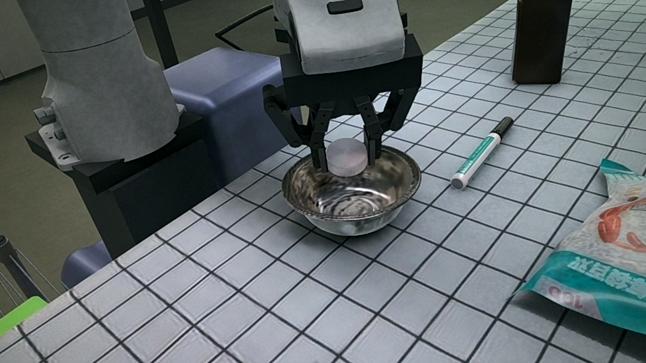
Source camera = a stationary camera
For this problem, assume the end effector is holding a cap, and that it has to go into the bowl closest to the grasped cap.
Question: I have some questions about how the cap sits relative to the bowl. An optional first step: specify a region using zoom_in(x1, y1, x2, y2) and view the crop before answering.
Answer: zoom_in(240, 100, 450, 310)
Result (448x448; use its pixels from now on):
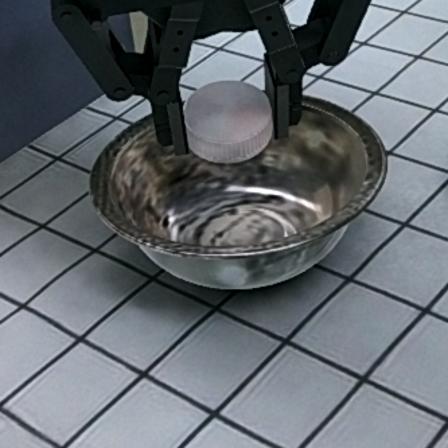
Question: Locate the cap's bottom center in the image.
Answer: (228, 131)
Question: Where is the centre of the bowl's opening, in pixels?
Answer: (236, 162)
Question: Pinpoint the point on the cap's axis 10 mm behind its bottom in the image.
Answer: (227, 116)
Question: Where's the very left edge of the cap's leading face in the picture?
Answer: (184, 136)
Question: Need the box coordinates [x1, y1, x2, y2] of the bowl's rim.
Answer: [105, 94, 370, 244]
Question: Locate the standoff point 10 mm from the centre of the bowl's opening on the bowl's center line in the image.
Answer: (234, 143)
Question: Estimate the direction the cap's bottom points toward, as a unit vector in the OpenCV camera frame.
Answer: [0.09, 0.68, 0.73]
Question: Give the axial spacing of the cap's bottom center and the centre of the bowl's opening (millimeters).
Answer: 5.5
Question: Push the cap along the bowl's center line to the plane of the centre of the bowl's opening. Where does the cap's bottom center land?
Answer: (229, 141)
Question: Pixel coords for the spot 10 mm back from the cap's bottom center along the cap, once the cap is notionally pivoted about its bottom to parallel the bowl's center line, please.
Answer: (226, 113)
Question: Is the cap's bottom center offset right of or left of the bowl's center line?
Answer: left
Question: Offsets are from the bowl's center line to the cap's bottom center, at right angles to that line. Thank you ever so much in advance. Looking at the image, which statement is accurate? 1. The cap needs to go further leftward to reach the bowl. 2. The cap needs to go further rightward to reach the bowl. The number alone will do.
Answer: 2
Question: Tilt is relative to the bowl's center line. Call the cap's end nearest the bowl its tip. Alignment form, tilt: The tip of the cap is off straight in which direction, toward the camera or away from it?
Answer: The tip is off straight by 13° away from the camera.
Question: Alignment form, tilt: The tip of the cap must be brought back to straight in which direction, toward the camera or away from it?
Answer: The tip must be brought back 13° toward the camera.
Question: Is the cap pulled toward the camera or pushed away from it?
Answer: pushed
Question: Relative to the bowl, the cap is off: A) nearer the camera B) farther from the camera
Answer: B
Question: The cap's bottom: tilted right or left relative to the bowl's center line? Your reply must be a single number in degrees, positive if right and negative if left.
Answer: -2
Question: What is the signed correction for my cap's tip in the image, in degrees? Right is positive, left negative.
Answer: 2°
